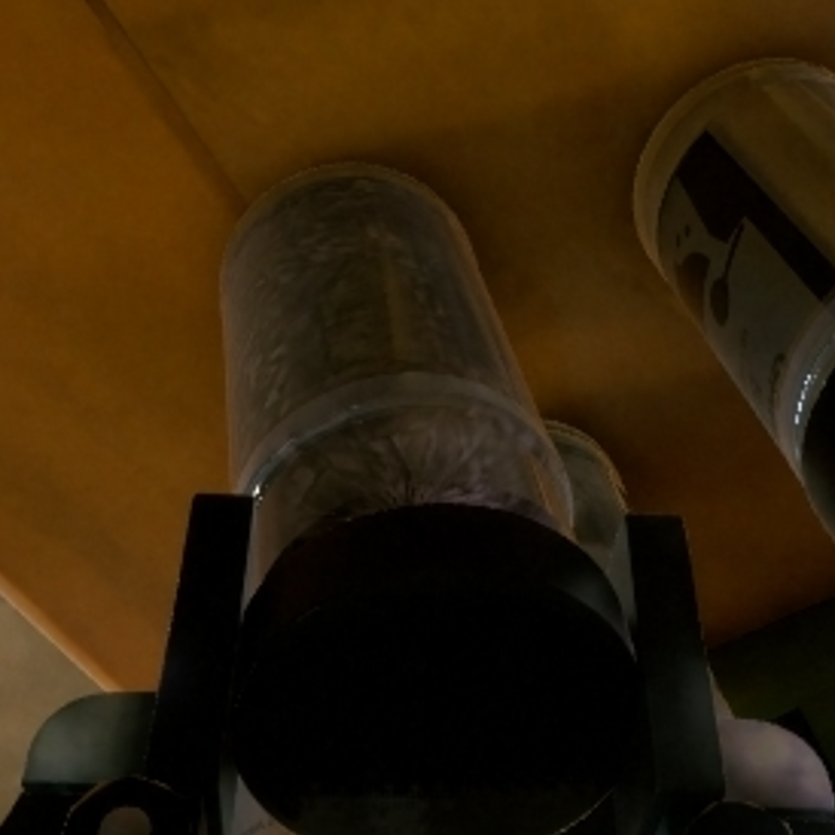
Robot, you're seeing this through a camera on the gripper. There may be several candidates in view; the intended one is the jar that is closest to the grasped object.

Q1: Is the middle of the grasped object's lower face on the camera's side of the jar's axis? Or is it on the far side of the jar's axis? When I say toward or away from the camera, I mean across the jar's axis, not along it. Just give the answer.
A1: Far side
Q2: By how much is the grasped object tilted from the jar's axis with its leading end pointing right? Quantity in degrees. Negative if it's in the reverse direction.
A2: 5
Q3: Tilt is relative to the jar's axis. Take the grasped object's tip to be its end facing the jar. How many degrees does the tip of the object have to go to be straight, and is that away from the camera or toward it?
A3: 2°, toward the camera
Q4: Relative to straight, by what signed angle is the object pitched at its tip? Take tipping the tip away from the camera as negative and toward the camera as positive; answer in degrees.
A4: -2°
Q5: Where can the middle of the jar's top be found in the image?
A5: [407, 546]
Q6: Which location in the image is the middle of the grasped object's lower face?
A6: [432, 659]
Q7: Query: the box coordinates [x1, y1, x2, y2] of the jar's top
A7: [233, 399, 575, 672]
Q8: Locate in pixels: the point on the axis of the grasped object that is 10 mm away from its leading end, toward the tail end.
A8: [438, 723]
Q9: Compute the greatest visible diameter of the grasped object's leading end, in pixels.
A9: 392
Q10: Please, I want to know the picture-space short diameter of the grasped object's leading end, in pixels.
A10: 290
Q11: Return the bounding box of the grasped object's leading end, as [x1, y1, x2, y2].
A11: [234, 502, 626, 792]
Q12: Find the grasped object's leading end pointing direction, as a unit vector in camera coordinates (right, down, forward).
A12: [-0.08, -0.55, 0.83]
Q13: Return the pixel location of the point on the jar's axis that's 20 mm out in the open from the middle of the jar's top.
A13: [432, 656]
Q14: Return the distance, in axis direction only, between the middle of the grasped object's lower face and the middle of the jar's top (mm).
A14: 18.0
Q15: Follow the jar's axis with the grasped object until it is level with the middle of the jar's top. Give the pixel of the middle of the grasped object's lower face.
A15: [409, 560]
